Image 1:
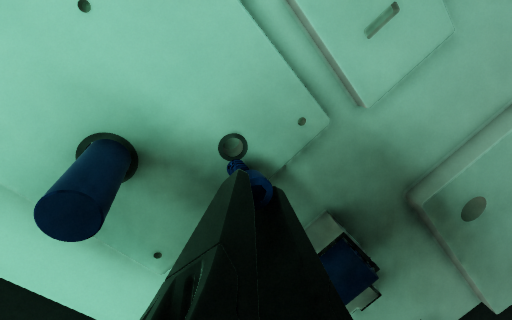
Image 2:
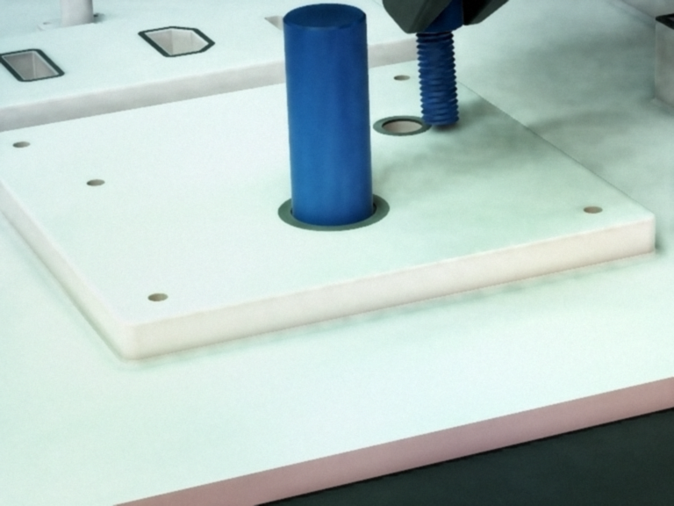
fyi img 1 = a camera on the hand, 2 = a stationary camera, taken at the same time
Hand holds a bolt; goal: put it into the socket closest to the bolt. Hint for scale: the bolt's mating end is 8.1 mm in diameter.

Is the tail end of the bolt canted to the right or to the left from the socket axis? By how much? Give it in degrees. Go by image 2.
left, 2.5°
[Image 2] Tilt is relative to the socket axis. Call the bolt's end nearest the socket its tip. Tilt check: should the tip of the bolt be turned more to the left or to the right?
left
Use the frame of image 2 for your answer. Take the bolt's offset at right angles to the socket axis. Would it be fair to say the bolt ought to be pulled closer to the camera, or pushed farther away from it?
pushed
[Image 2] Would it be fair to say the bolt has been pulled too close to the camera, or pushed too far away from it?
pulled
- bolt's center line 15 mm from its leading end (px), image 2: (435, 51)
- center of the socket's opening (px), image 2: (402, 125)
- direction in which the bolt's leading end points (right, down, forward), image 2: [0.08, 0.96, 0.28]
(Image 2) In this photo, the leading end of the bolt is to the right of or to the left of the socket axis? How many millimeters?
right, 8.3 mm
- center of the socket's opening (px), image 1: (233, 147)
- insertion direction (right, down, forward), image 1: [-0.22, -0.38, 0.90]
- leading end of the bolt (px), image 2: (440, 120)
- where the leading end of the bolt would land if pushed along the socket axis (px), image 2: (440, 127)
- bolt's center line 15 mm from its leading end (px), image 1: (245, 180)
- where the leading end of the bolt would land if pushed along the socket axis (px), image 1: (234, 165)
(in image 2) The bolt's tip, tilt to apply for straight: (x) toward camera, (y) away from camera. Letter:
y
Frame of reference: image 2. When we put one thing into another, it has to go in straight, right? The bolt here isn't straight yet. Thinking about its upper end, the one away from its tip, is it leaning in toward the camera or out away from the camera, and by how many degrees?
Out away from the camera, 6.6 degrees.
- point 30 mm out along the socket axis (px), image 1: (246, 178)
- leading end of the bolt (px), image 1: (235, 167)
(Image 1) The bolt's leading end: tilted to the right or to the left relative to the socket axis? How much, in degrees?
left, 6.7°
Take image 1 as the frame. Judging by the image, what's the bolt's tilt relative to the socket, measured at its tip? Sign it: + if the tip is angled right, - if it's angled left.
-6.7°
